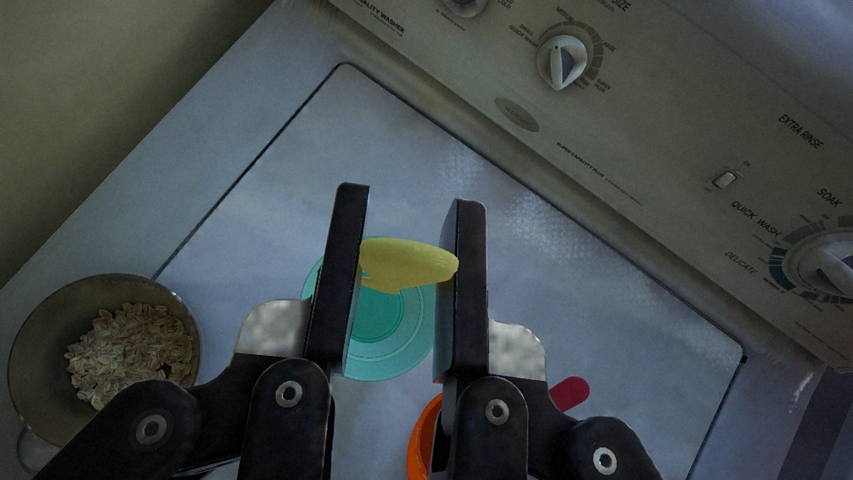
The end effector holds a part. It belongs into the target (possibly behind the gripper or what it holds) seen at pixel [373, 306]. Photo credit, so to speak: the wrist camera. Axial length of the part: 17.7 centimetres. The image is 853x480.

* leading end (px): x=388, y=292
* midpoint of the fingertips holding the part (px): x=409, y=213
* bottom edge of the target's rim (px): x=372, y=379
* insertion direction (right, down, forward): [-0.15, 0.16, 0.98]
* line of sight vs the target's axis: 1.5°
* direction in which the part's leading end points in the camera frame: [-0.13, 0.16, 0.98]
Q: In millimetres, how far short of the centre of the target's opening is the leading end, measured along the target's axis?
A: Hard to tell when looking along the axis: about 0 to 14 mm. A side view would settle it.
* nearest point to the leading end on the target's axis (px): x=373, y=306
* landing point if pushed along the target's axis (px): x=388, y=293
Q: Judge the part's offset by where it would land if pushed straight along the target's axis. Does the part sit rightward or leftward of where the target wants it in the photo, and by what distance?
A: Rightward, 9 mm
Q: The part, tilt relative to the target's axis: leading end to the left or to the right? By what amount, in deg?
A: 0.8° right
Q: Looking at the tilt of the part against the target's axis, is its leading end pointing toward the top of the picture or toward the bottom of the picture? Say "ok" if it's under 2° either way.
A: ok
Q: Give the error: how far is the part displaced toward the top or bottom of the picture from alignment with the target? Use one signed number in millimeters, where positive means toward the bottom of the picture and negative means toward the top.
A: -8 mm
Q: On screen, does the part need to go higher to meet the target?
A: No
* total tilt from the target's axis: 0.9°
